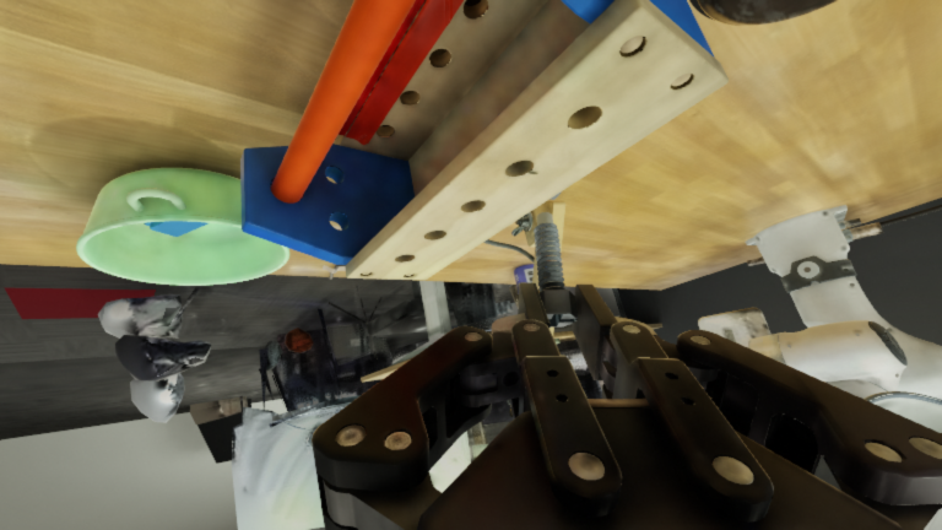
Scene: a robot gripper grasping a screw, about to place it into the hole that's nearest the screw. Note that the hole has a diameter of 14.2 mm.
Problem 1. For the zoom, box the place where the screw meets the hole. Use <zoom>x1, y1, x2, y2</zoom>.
<zoom>450, 140, 640, 330</zoom>
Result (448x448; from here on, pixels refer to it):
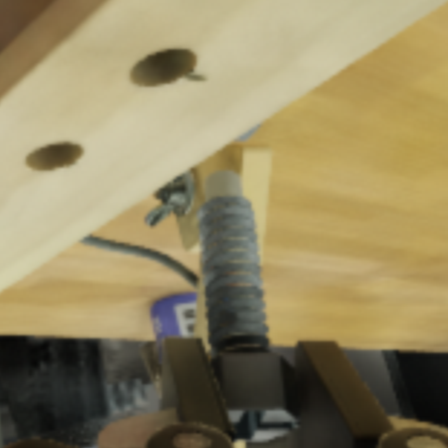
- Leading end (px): (222, 179)
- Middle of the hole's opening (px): (163, 69)
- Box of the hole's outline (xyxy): [130, 49, 196, 87]
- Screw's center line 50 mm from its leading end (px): (247, 419)
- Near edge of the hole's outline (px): (158, 52)
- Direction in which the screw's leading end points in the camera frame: [0.00, -0.89, 0.45]
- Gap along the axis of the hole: 28 mm
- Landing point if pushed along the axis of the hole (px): (188, 56)
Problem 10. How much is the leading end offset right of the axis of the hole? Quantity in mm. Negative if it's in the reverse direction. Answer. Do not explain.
6
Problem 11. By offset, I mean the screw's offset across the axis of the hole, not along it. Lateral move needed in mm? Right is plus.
-6 mm
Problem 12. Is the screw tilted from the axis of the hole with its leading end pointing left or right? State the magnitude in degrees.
Right, 8 degrees
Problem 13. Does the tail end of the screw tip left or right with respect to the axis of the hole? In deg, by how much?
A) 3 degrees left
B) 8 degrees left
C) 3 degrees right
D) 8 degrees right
B
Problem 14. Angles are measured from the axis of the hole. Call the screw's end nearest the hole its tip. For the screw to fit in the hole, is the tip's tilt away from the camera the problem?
Yes
